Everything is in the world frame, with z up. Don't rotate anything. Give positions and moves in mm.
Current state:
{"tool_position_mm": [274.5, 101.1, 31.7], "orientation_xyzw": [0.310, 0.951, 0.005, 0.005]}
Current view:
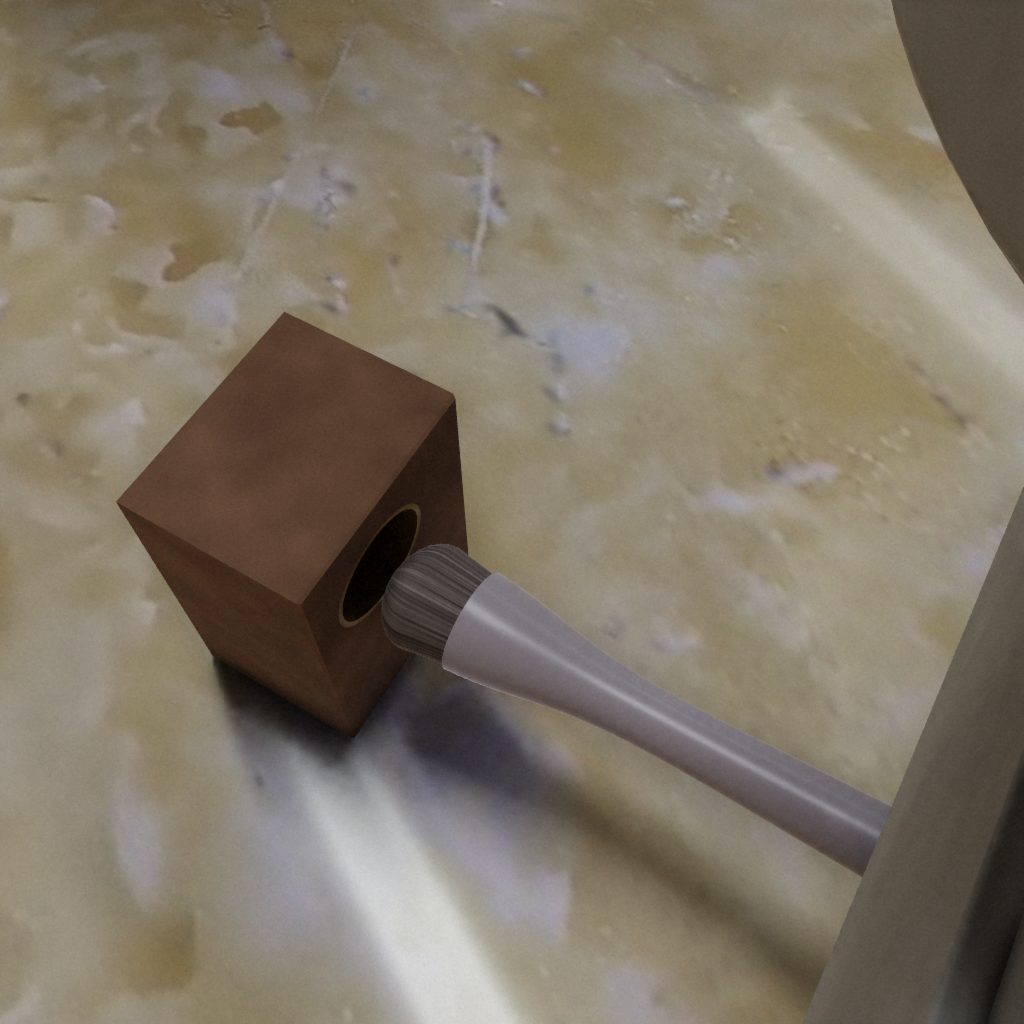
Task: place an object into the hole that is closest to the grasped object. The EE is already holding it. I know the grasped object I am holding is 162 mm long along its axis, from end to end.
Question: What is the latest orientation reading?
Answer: [0.310, 0.951, 0.005, 0.005]
